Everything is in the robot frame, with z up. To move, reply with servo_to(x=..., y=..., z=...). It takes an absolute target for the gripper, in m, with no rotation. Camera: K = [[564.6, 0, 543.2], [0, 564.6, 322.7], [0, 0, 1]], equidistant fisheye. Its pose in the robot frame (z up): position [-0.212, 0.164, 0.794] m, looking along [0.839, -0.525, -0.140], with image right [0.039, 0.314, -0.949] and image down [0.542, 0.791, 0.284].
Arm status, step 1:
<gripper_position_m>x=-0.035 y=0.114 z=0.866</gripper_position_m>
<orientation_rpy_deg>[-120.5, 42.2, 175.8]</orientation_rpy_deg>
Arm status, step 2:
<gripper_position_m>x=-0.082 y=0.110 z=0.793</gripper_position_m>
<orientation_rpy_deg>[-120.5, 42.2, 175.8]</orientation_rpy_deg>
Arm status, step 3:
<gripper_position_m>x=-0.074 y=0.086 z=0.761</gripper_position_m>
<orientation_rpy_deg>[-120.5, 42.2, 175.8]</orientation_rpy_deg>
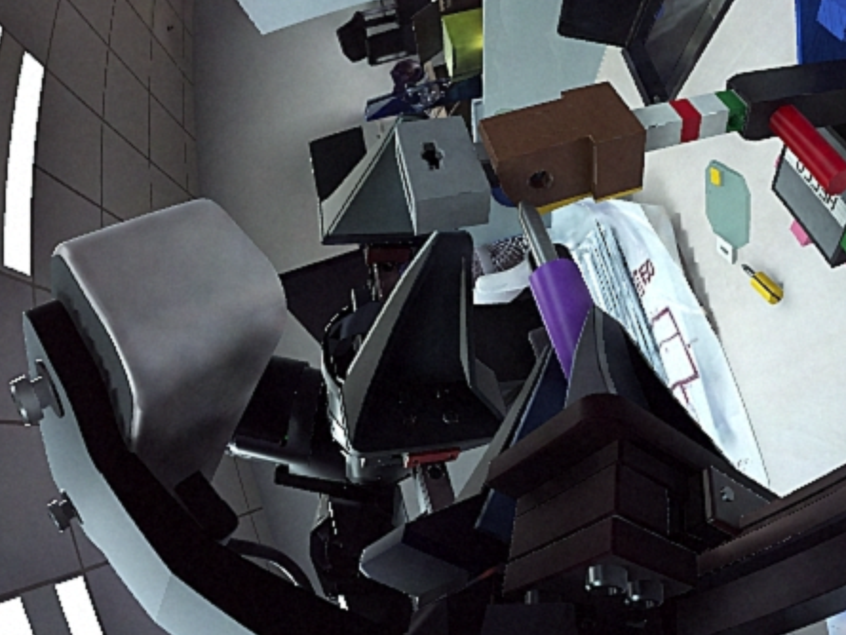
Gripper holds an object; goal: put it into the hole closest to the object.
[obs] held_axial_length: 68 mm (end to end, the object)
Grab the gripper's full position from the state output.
x=-0.074 y=0.086 z=0.761
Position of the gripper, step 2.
x=-0.082 y=0.110 z=0.793
